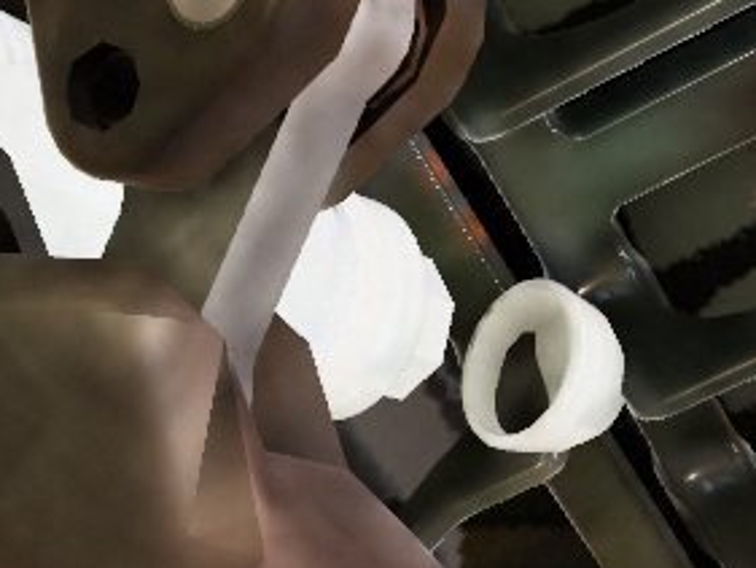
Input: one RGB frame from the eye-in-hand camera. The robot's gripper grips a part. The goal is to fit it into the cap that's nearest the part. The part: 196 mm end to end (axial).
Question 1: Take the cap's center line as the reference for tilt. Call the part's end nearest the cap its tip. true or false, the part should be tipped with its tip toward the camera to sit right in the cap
true

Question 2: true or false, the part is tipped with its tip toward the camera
false

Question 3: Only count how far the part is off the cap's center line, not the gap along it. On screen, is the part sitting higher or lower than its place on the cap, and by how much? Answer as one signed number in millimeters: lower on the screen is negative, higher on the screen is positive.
-1.5 mm

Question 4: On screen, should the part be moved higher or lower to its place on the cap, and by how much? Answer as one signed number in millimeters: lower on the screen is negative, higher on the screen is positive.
+1.5 mm

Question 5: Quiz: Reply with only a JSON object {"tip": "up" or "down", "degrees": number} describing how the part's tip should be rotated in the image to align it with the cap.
{"tip": "down", "degrees": 2}

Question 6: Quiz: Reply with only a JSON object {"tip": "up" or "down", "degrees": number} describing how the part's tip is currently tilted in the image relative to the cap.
{"tip": "up", "degrees": 2}

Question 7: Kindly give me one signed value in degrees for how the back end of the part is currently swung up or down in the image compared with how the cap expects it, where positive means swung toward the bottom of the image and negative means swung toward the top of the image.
+2°
